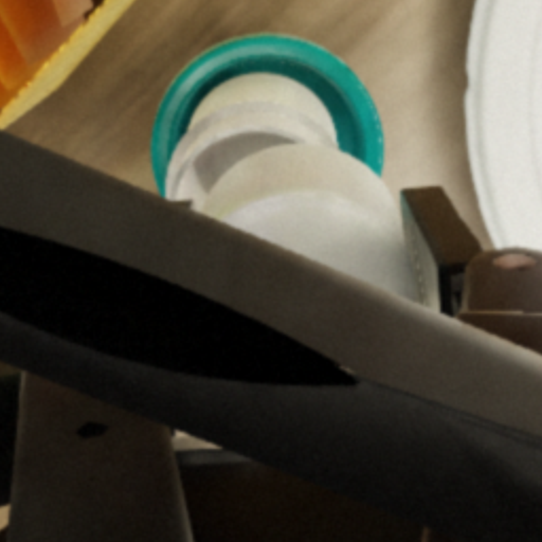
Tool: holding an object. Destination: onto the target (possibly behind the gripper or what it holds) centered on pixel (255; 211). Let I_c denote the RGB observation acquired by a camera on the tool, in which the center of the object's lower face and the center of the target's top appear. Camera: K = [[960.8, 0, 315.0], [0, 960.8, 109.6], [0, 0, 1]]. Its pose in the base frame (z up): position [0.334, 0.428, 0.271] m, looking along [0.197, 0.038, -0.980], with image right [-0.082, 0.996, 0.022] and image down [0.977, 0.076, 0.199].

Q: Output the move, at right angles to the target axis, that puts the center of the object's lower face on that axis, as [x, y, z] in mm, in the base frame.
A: [-1.0, -7.4, 0.0]
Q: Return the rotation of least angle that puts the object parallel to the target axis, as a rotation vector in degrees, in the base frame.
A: [2, -7, 0]
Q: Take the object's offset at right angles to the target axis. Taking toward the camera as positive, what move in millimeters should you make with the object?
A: 1.1 mm
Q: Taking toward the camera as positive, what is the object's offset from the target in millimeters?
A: -1.1 mm
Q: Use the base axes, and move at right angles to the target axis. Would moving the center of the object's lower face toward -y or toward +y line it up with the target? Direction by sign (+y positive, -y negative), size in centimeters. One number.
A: -0.74
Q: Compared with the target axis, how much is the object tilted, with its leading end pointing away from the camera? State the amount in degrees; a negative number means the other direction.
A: -7
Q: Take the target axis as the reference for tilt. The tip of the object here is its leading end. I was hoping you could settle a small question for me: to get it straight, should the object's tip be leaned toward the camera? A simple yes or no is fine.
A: No
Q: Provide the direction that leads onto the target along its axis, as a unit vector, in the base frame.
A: [0.00, 0.00, -1.00]
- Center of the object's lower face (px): [299, 238]
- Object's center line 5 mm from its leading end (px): [300, 252]
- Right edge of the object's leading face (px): [401, 242]
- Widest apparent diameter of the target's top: 176 px
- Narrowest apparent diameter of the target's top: 168 px
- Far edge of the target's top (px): [251, 294]
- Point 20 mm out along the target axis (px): [250, 252]
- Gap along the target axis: 0.94 cm
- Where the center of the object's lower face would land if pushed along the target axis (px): [298, 220]
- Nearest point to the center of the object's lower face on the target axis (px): [253, 229]
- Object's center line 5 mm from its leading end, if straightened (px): [299, 249]
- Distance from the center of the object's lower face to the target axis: 0.75 cm
